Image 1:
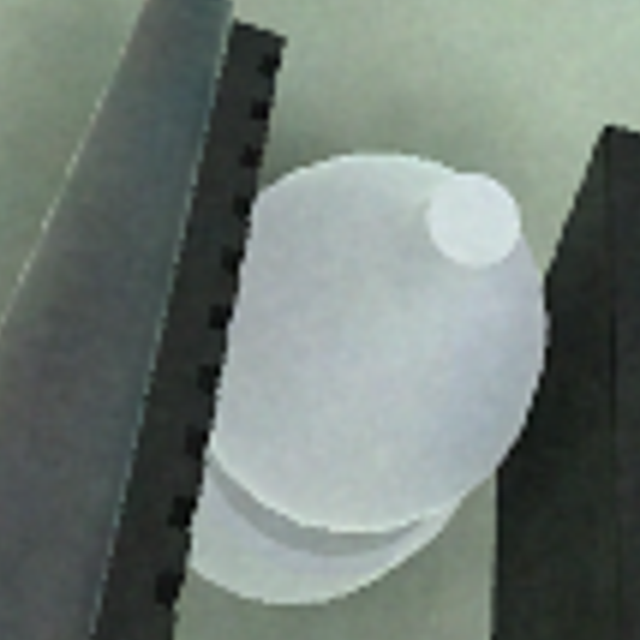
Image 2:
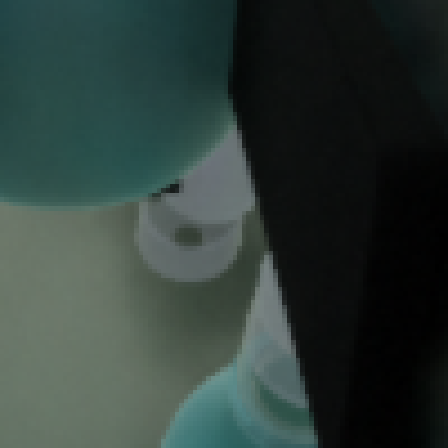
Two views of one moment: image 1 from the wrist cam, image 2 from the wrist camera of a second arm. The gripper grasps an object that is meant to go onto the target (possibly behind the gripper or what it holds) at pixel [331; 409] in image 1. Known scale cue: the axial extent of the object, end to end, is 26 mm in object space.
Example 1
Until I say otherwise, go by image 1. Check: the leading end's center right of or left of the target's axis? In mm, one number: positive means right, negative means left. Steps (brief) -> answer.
Leading end at (349, 355), target at (331, 409)
Gap along the axis ≈ 10.5 mm
Pushed straight on, it lands at (301, 390)
Its miss has a component of 30.2 px left
Scale that way ≈ 16.07 px/mm
Offset = 30.2 / 16.07 = 1.9 mm
So: -1.9
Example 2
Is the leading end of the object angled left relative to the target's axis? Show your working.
Leading end at (349, 355)
20 mm back along its center line: (442, 255)
If it were straight, that would be at (459, 274)
The difference has a component of 16.2 px left
At about 19.22 px/mm, that's 16.2 / 19.22 = 0.8 mm
Its tail end leans asin(0.8 / 20) = 2° that way, so its leading end points right
So: no
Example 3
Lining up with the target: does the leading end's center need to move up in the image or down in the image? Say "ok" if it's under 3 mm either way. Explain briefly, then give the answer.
Leading end at (349, 355), target at (331, 409)
Gap along the axis ≈ 10.5 mm
Pushed straight on, it lands at (301, 390)
Its miss has a component of 17.0 px up in the image
Scale that way ≈ 16.96 px/mm
Offset = 17.0 / 16.96 = 1.0 mm
So: ok
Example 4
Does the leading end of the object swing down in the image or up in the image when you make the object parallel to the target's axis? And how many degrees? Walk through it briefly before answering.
Leading end at (349, 355)
20 mm back along its center line: (442, 255)
If it were straight, that would be at (459, 274)
The difference has a component of 18.9 px up in the image
At about 20.07 px/mm, that's 18.9 / 20.07 = 0.9 mm
Its tail end leans asin(0.9 / 20) = 3° that way, so its leading end points down in the image
So: up, 3°
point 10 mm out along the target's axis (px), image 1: (378, 377)
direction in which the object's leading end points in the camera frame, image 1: [-0.23, 0.47, 0.85]
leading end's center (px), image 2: (209, 177)
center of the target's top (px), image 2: (192, 207)
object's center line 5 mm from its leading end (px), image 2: (213, 161)
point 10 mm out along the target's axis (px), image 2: (197, 177)
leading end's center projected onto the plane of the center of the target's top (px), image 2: (204, 208)
